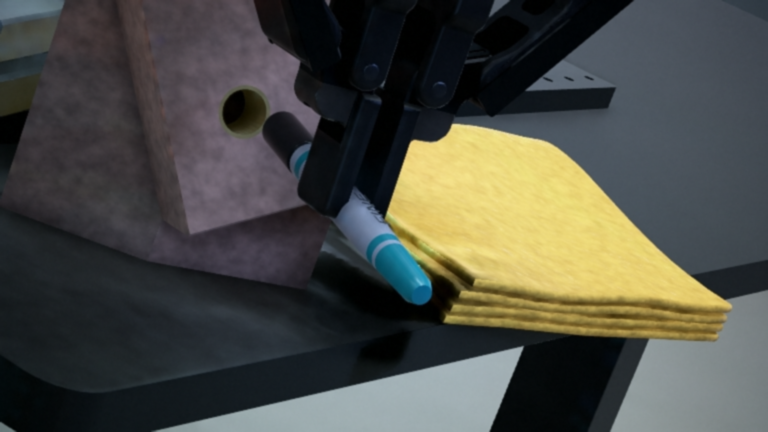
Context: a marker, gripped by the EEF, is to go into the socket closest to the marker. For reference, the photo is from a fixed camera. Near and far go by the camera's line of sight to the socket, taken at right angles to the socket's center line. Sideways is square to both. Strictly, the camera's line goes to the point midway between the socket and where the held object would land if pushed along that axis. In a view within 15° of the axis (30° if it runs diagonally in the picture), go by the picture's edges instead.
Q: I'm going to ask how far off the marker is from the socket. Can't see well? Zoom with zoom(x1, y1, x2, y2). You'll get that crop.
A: zoom(210, 60, 340, 190)
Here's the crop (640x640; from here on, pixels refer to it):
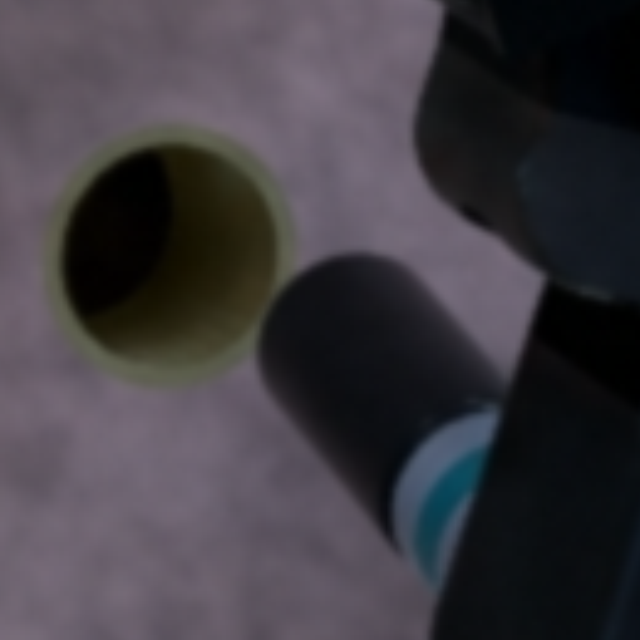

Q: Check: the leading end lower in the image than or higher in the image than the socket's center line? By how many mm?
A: 0 mm

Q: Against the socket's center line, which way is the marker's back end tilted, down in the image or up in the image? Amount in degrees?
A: Down, 13.2°

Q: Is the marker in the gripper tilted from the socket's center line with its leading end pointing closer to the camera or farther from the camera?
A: Closer

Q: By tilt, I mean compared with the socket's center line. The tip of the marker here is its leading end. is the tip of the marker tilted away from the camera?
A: no

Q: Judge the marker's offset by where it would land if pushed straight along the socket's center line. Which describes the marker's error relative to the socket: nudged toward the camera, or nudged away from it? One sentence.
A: It's nudged away from the camera.

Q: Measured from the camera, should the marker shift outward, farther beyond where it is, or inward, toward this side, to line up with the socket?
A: Inward
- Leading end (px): (339, 331)
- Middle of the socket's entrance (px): (170, 256)
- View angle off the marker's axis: 31.6°
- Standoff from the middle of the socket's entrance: 22 mm
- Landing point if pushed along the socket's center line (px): (233, 284)
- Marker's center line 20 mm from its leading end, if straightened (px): (442, 376)
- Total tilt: 15.8°
